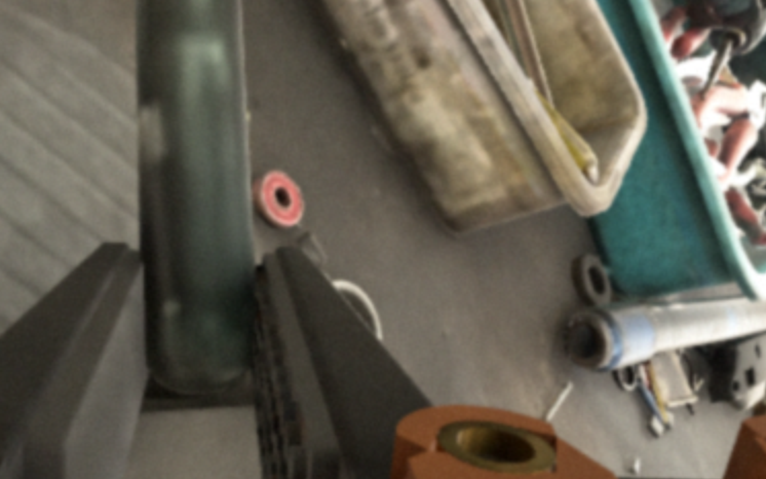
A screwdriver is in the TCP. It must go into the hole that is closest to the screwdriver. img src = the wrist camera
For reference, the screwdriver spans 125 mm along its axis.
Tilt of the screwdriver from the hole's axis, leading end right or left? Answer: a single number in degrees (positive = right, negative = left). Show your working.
Leading end at (202, 389)
50 mm back along its center line: (181, 43)
If it were straight, that would be at (185, 43)
The difference has a component of 4.3 px left
At about 7.62 px/mm, that's 4.3 / 7.62 = 0.6 mm
Its back end leans asin(0.6 / 50) = 1° that way, so its leading end points right
Answer: 1
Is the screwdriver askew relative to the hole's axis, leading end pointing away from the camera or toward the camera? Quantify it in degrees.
Away, 3°
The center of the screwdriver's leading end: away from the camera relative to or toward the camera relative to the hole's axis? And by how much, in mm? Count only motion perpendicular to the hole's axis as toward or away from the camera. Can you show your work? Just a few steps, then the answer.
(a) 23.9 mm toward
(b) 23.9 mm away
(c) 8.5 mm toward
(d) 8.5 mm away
Leading end at (202, 389), hole at (177, 378)
Gap along the axis ≈ 1.3 mm
Pushed straight in, it lands at (202, 397)
Its miss has a component of 20.5 px toward the camera
Scale that way ≈ 2.41 px/mm
Offset = 20.5 / 2.41 = 8.5 mm
Answer: c
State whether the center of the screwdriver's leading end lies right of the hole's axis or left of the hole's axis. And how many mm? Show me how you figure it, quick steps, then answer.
Leading end at (202, 389), hole at (177, 378)
Gap along the axis ≈ 1.3 mm
Pushed straight in, it lands at (202, 397)
Its miss has a component of 24.4 px right
Scale that way ≈ 6.14 px/mm
Offset = 24.4 / 6.14 = 4.0 mm
Answer: Right, 4.0 mm
